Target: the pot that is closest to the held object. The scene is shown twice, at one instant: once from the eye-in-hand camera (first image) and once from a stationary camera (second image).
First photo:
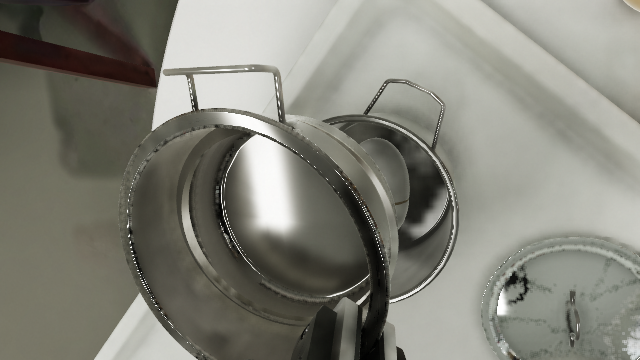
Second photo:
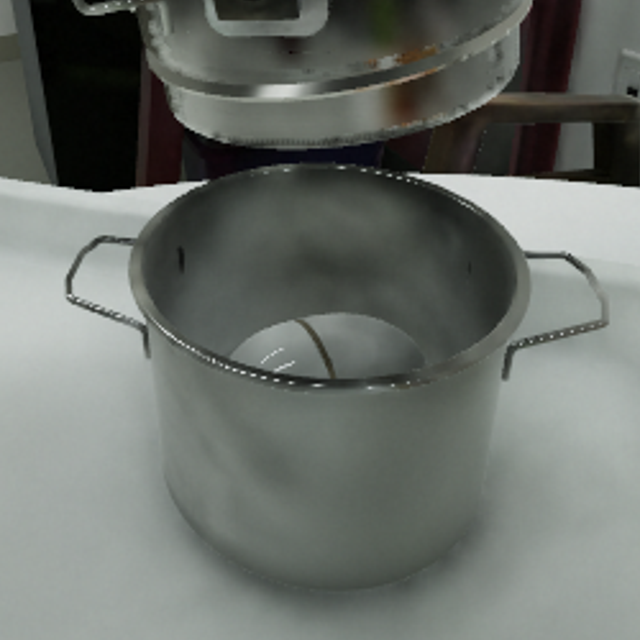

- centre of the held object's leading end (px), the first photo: [300, 213]
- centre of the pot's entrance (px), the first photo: [355, 214]
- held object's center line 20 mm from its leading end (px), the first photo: [277, 233]
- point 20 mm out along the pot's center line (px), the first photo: [345, 227]
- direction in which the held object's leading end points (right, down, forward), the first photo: [0.38, -0.30, 0.87]
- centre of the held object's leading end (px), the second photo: [336, 83]
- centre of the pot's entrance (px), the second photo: [321, 250]
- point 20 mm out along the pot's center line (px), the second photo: [322, 179]
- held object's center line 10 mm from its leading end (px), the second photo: [331, 44]
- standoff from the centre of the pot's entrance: 37.5 mm
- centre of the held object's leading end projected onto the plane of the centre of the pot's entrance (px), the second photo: [332, 213]
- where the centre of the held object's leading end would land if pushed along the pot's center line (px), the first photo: [326, 192]
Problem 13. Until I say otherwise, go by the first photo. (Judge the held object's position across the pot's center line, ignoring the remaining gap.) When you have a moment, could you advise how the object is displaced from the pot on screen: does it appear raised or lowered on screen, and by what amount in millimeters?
Raised, 10.2 mm
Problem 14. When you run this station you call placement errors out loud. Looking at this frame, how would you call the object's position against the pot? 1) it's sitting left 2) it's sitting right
1
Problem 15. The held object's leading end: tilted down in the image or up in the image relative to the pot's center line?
up
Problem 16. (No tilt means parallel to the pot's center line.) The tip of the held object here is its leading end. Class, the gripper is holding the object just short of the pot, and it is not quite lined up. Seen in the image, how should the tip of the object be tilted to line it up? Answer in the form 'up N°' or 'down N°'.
down 6°
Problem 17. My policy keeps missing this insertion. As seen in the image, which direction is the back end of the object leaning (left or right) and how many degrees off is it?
Left, 5 degrees
